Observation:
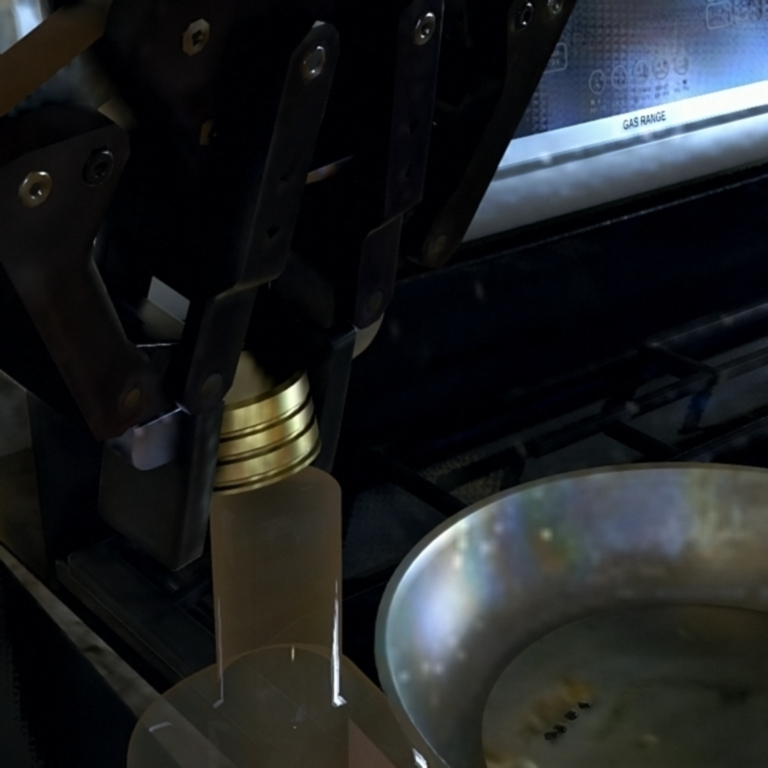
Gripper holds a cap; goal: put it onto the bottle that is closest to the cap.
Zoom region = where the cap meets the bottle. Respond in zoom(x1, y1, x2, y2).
zoom(60, 280, 400, 620)
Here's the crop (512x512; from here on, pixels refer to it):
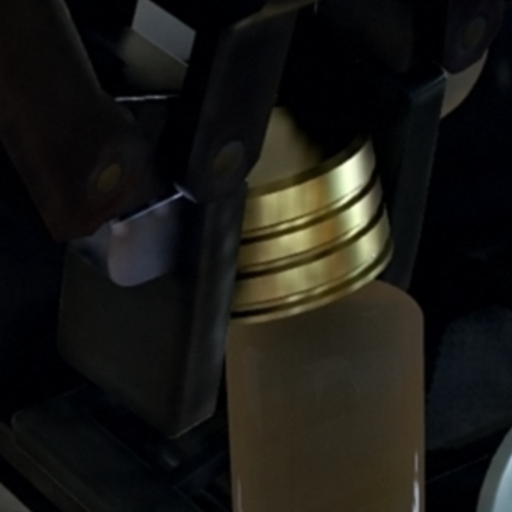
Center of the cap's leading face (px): [271, 272]
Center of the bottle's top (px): [324, 321]
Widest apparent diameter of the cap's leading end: 249 px
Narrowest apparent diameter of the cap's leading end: 91 px
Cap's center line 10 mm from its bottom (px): [254, 198]
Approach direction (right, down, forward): [-0.01, 0.90, 0.43]
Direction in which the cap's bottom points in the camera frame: [0.18, 0.92, 0.34]
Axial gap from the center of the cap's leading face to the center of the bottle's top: 5.3 mm
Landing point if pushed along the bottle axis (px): [273, 309]
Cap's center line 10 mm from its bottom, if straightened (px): [269, 200]

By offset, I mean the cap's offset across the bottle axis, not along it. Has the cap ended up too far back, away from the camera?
Yes

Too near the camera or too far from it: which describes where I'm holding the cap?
Too far from it.

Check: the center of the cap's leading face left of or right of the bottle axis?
Left

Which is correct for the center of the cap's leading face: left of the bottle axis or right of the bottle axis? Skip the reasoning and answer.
Left

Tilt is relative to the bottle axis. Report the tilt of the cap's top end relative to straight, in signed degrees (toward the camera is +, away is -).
-6°

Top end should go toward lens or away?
toward
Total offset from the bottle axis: 7.2 mm
